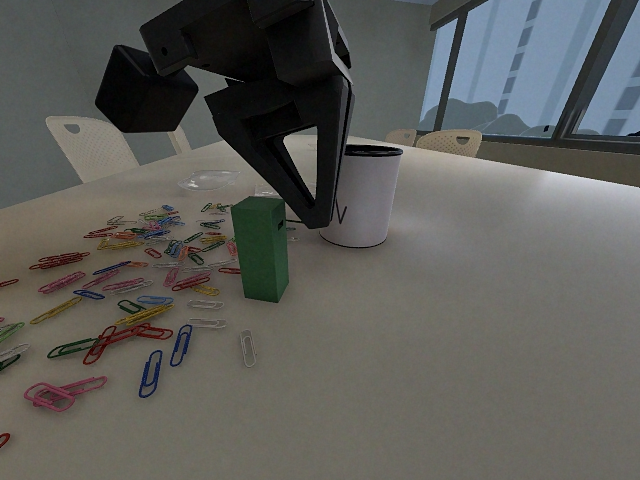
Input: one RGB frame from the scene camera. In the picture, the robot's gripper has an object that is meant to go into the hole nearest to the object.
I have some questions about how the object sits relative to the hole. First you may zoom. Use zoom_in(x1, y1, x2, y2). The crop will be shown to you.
zoom_in(250, 180, 350, 280)
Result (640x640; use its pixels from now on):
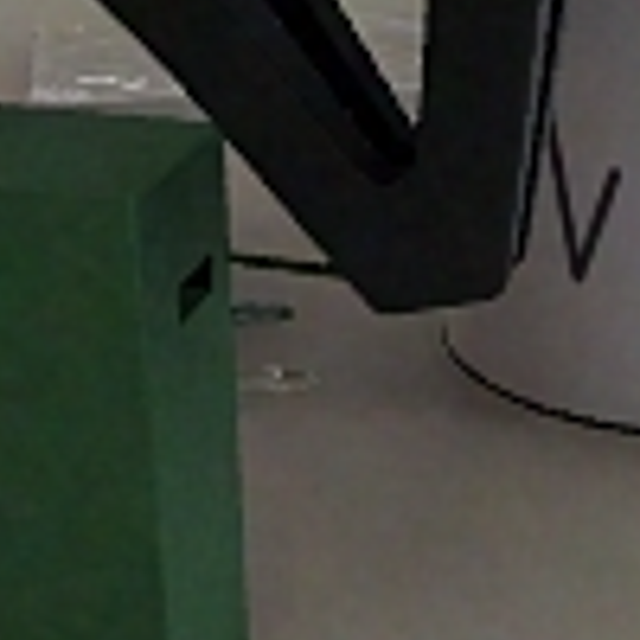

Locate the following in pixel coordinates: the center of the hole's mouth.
(196, 288)

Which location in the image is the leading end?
(227, 258)

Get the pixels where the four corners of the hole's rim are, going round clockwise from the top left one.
(212, 250), (214, 287), (179, 328), (176, 289)

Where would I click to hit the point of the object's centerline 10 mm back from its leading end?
(315, 269)

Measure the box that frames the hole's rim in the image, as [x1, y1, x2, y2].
[176, 250, 214, 328]

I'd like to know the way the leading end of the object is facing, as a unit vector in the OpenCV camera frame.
[-0.97, -0.14, 0.20]

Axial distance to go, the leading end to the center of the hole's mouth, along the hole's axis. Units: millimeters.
2.5 mm

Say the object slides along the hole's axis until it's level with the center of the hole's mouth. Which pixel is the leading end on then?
(205, 255)

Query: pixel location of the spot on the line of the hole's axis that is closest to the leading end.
(218, 290)

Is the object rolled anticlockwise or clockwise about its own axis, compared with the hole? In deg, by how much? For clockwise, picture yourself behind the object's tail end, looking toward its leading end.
Can't tell exactly from this view: probably between 47.0 deg clockwise and 4.0 deg clockwise. A closer look or another angle would help.

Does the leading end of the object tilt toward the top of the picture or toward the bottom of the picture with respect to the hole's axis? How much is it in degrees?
up, 1.7 deg

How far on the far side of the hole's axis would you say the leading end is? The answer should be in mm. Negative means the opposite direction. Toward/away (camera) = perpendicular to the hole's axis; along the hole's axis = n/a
+1.9

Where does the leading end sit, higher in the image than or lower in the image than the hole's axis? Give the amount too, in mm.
higher, 3.6 mm
